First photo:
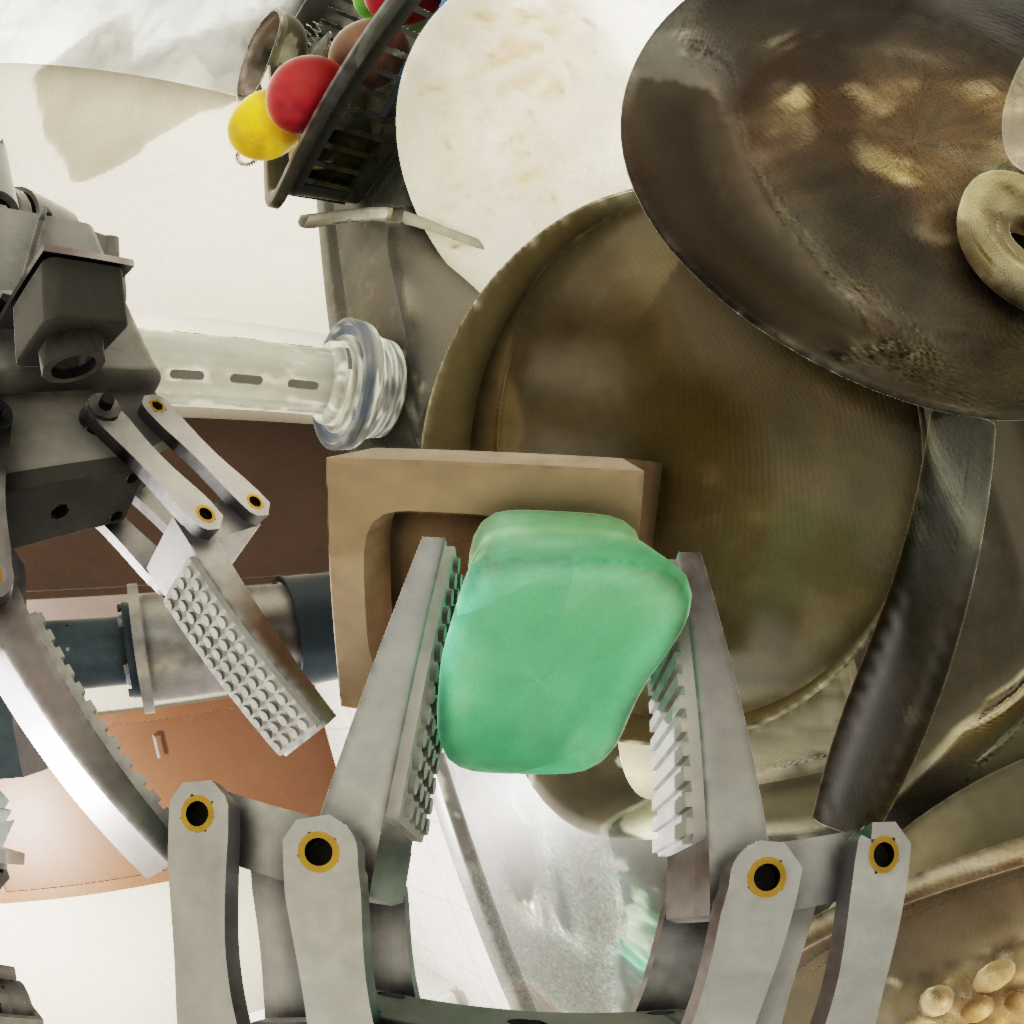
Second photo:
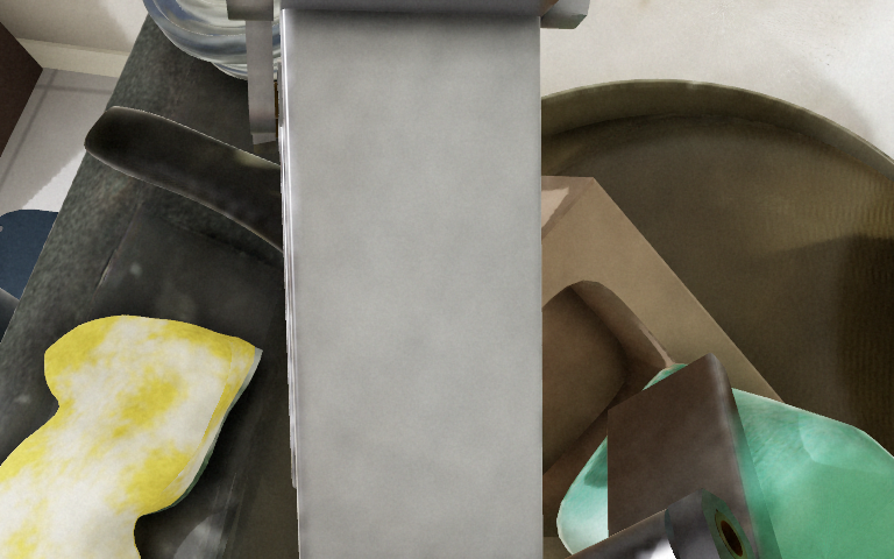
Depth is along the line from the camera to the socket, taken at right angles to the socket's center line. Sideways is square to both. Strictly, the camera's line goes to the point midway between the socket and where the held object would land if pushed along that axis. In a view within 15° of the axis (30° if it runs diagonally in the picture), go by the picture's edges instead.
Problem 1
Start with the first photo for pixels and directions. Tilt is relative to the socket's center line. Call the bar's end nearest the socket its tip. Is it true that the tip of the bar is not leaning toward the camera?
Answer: Yes

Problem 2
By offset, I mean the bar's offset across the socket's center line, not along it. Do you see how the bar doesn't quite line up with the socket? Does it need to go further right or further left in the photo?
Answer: It needs to go further left.

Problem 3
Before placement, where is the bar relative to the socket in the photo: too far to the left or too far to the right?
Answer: It's too far to the right.

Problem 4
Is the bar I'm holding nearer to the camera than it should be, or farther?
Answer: It's nearer than it should be.

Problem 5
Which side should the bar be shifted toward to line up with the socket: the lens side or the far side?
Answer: the far side

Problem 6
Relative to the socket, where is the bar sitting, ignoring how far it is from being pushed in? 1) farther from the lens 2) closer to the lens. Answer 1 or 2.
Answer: 2
